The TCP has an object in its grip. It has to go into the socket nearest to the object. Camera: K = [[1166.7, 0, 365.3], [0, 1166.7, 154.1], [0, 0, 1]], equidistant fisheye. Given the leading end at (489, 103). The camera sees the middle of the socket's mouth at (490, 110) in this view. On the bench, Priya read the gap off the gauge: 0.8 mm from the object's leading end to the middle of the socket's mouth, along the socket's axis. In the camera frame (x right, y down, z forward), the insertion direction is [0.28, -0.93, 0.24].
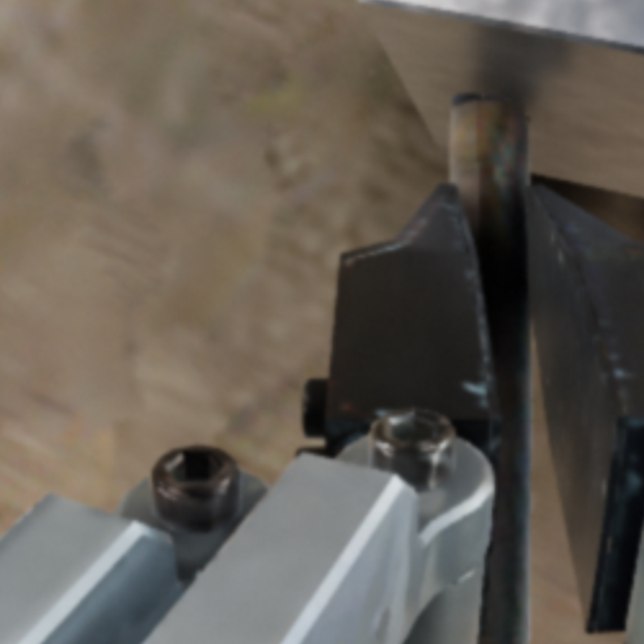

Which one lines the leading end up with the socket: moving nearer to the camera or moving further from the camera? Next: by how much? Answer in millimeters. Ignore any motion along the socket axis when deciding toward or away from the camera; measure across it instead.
5 mm further
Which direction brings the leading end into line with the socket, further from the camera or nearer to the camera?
Further
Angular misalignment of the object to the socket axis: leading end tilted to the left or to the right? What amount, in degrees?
15 deg left
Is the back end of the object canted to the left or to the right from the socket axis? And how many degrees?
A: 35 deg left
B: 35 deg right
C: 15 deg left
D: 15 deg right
D
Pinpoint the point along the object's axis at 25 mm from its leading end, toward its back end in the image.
(490, 315)
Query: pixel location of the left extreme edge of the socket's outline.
(450, 99)
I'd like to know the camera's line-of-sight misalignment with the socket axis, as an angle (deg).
72
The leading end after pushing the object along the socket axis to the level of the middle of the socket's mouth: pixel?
(490, 96)
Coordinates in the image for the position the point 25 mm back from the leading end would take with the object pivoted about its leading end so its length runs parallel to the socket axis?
(431, 307)
